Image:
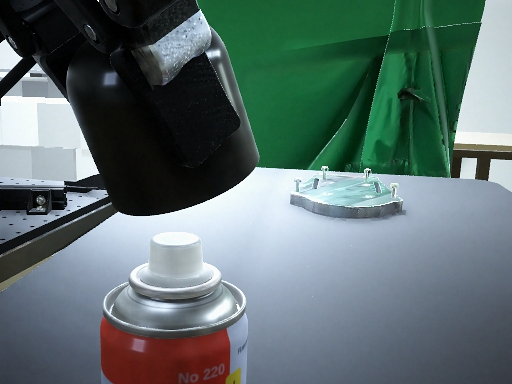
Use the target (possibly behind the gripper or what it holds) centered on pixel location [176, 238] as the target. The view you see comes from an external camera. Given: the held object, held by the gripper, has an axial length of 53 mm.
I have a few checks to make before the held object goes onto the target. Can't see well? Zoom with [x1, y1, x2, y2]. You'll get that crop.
[50, 60, 290, 300]
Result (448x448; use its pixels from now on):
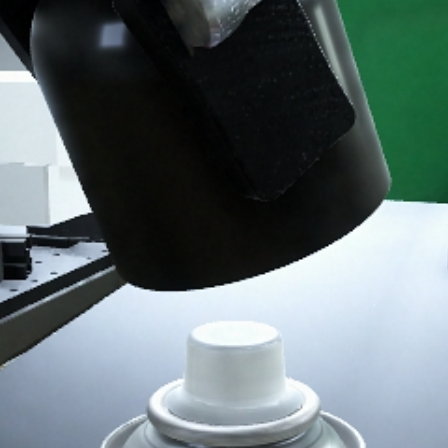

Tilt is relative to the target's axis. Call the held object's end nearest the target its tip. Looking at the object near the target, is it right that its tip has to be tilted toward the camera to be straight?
Yes

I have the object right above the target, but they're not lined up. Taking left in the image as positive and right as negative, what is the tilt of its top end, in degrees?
19°

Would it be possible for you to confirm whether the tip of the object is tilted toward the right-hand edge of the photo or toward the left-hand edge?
It is tilted toward the right-hand edge.

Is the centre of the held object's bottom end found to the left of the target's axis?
no

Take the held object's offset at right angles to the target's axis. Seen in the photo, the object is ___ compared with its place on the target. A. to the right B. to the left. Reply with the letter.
A

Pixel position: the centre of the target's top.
(235, 332)

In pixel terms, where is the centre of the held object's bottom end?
(253, 217)

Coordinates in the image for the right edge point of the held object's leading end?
(390, 176)

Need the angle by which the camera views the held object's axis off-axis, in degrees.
69 degrees

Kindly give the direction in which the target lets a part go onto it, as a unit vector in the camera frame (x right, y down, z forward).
[-0.03, 0.98, 0.21]

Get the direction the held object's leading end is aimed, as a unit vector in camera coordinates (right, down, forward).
[0.27, 0.87, 0.41]

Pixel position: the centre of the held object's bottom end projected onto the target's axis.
(235, 218)

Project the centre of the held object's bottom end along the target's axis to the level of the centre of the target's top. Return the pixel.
(252, 332)
